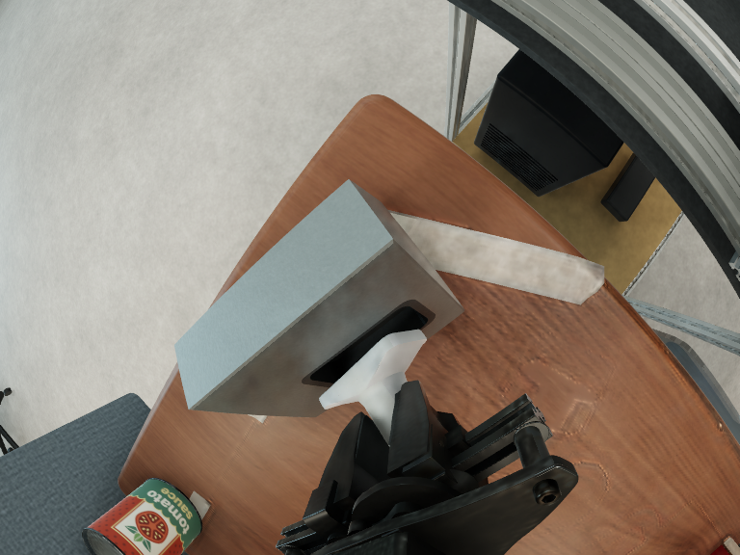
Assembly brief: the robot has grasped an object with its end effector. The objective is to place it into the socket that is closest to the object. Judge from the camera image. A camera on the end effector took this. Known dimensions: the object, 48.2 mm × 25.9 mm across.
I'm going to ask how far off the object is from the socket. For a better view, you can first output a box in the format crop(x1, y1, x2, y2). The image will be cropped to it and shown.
crop(210, 230, 480, 500)
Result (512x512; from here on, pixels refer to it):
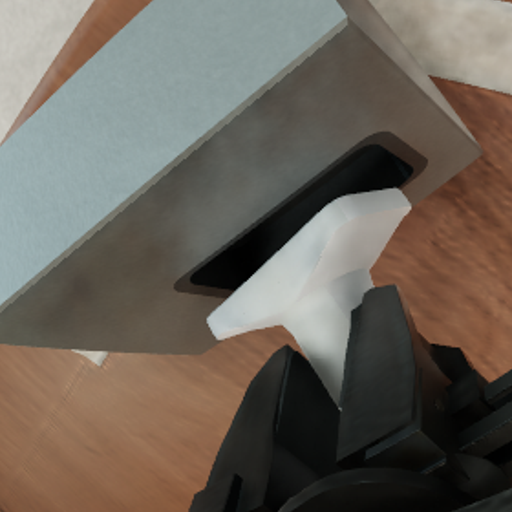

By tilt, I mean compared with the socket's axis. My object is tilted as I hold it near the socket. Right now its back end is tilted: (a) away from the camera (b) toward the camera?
a

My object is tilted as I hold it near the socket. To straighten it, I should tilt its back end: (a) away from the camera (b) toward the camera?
b

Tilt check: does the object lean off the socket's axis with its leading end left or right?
Left

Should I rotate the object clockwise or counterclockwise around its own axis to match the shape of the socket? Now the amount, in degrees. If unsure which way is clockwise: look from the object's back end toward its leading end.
17° clockwise

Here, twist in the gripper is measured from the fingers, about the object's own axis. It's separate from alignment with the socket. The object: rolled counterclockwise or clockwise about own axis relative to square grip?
Counterclockwise

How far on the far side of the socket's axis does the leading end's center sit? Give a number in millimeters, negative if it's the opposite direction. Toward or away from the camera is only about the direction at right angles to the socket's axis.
0.5

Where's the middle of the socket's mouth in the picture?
[304, 226]

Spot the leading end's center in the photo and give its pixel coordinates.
[299, 257]

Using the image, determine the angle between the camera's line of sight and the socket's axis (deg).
67

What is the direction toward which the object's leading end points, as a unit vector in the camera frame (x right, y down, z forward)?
[-0.51, -0.74, 0.44]

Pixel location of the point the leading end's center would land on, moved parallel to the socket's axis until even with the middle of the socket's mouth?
[288, 236]
